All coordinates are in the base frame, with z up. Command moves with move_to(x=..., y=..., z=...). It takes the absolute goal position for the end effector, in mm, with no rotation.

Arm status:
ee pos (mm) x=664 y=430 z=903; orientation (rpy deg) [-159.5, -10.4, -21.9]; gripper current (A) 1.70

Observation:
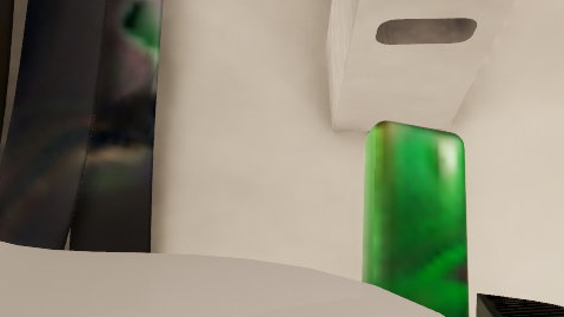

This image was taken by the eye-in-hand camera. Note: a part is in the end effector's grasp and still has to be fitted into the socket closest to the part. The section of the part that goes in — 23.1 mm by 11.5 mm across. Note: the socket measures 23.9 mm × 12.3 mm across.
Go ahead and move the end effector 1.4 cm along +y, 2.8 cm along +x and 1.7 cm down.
move_to(x=692, y=444, z=886)
